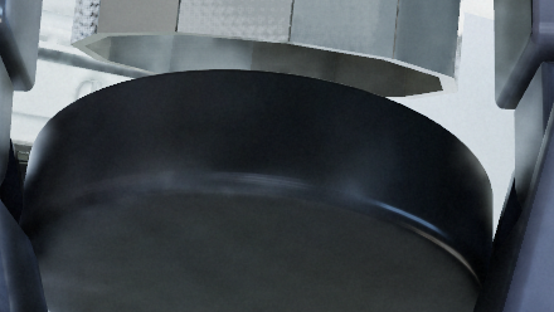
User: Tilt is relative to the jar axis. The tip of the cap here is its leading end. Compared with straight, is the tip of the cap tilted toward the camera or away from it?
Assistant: The tip is tilted 23.8° away from the camera.

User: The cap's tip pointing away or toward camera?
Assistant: away

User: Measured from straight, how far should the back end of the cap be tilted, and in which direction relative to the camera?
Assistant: 23.8°, away from the camera

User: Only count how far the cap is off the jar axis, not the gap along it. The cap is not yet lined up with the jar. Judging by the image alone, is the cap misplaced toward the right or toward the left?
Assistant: Toward the right

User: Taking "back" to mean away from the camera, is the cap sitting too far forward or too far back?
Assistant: too far forward

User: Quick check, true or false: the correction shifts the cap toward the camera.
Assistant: False

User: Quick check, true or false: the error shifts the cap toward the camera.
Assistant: True
